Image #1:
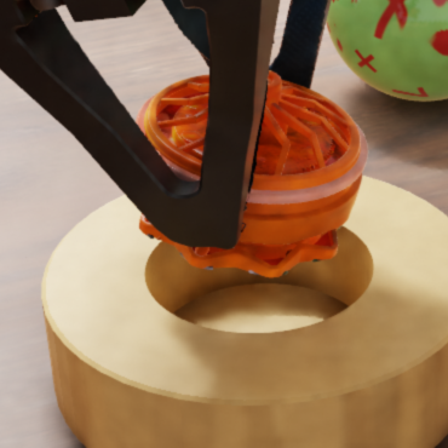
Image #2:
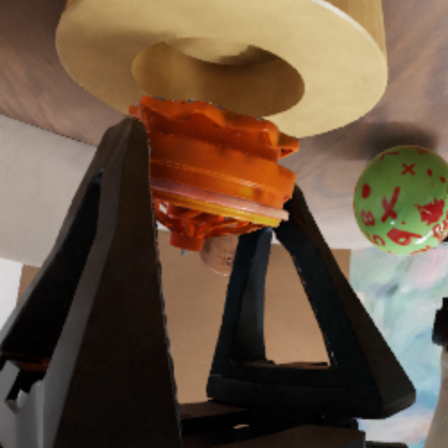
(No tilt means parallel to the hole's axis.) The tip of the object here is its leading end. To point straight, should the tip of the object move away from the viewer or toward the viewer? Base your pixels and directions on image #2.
away
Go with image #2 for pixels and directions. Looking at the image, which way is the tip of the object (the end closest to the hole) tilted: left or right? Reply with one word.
right
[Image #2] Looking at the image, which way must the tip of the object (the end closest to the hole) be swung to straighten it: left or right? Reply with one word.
left
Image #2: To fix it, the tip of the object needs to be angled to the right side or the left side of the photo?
It needs to be angled to the left side.
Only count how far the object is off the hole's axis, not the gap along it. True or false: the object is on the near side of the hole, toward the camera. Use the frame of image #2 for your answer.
True
